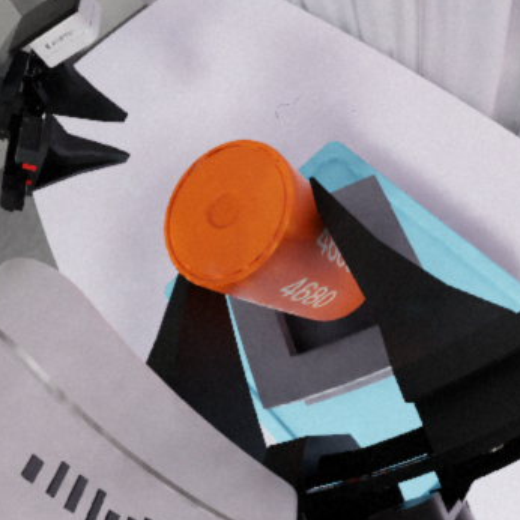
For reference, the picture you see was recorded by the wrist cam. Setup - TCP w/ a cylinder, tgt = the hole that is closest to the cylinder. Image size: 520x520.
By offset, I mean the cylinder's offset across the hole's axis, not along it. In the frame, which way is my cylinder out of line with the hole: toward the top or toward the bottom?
top

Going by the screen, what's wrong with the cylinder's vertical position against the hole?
It's high

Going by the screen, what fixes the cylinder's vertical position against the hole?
Bring it lower

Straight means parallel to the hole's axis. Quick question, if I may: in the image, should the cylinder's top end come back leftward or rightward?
It should come back 12° rightward.

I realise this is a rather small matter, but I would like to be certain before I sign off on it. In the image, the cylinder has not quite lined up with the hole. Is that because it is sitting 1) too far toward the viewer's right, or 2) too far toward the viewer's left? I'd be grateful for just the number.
1

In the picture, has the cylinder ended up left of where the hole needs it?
No
